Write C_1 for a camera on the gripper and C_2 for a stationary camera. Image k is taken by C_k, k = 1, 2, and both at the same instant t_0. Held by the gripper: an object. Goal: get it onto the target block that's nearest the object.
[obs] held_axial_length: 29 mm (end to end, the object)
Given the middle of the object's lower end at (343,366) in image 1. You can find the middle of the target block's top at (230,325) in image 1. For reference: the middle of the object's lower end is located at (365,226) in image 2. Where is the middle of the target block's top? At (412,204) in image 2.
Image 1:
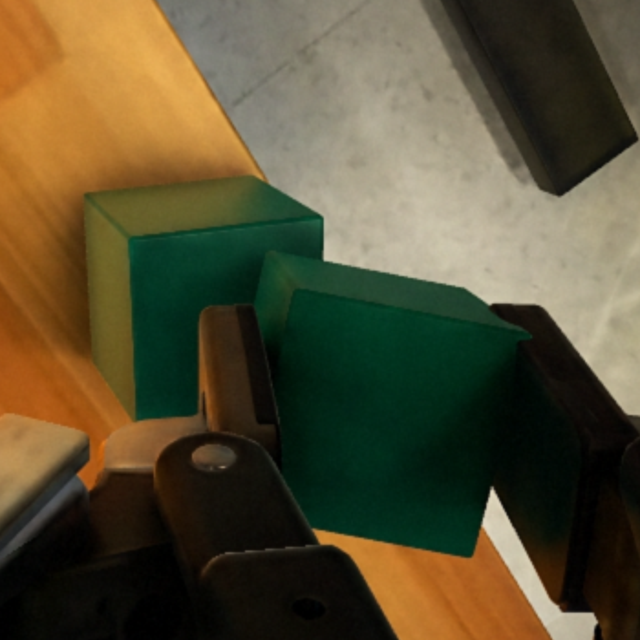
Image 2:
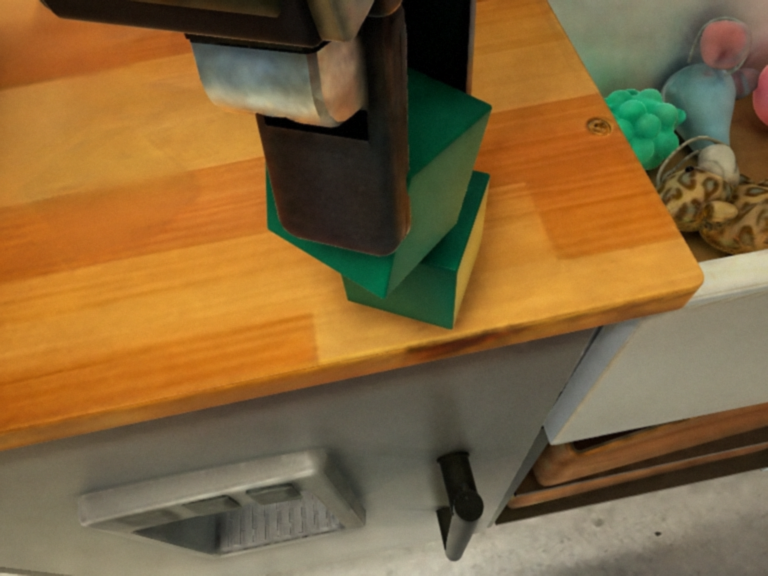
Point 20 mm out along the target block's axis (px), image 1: (282,374)
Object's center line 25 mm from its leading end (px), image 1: (379,417)
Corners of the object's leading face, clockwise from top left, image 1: (265,248), (467,287), (418,481), (222,443)
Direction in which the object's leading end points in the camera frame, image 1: [0.02, -0.19, 0.98]
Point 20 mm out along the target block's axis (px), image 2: (410,141)
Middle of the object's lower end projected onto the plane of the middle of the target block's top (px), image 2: (368,247)
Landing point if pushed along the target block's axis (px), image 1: (321,349)

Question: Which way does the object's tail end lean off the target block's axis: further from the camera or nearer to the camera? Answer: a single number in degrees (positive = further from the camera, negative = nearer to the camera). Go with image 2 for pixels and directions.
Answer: 10.1

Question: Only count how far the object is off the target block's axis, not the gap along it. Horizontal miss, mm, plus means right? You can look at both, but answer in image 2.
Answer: -11 mm

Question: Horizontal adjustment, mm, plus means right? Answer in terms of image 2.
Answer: 11 mm

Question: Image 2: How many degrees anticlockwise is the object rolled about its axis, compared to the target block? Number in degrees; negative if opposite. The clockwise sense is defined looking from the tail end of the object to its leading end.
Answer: -14.6

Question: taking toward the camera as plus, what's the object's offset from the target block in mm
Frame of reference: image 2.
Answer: +11 mm

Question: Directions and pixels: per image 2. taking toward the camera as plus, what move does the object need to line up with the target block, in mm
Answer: -11 mm
